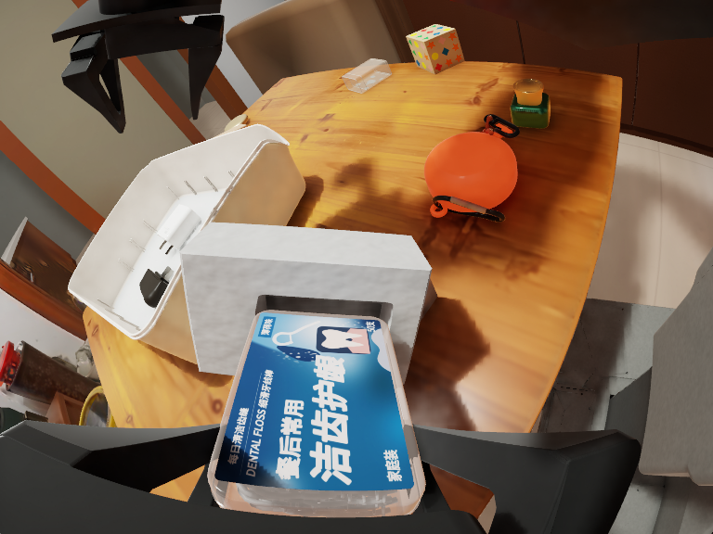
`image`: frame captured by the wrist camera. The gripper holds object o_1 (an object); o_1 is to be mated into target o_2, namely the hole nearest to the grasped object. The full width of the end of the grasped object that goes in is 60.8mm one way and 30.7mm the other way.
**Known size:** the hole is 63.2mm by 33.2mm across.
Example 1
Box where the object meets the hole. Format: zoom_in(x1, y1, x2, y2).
zoom_in(120, 164, 490, 534)
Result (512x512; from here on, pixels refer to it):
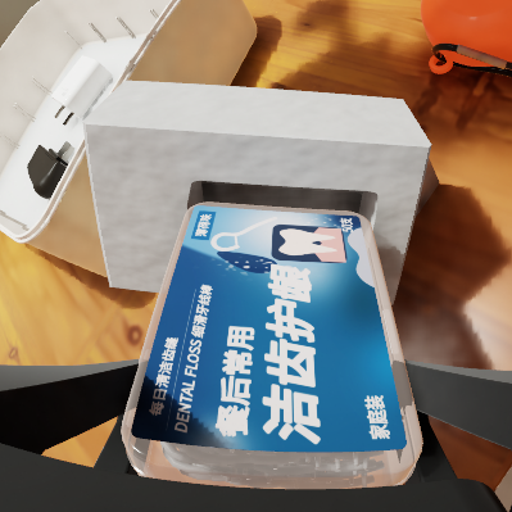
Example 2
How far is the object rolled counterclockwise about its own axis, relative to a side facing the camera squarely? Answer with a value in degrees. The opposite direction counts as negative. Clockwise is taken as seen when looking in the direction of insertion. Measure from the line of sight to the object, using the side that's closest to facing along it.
-1
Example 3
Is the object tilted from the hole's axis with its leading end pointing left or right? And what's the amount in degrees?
0°
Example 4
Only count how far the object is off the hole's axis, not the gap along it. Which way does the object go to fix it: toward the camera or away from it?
Toward the camera, 4 mm.
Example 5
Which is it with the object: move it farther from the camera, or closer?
Move it closer to the camera, 4 mm.
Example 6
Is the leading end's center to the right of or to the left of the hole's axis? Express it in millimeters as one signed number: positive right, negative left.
-1
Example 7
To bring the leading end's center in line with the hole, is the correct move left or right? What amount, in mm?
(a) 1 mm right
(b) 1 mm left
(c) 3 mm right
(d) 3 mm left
a
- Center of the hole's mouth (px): [280, 228]
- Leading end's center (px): [275, 240]
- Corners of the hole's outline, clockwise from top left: [186, 179], [380, 191], [365, 269], [191, 259]
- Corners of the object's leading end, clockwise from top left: [199, 198], [356, 208], [345, 276], [202, 268]
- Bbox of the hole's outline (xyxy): [186, 179, 380, 269]
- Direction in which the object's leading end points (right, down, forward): [-0.07, -0.43, 0.90]
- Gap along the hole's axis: 2 mm
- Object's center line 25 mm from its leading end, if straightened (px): [273, 290]
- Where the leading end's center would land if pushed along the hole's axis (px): [275, 237]
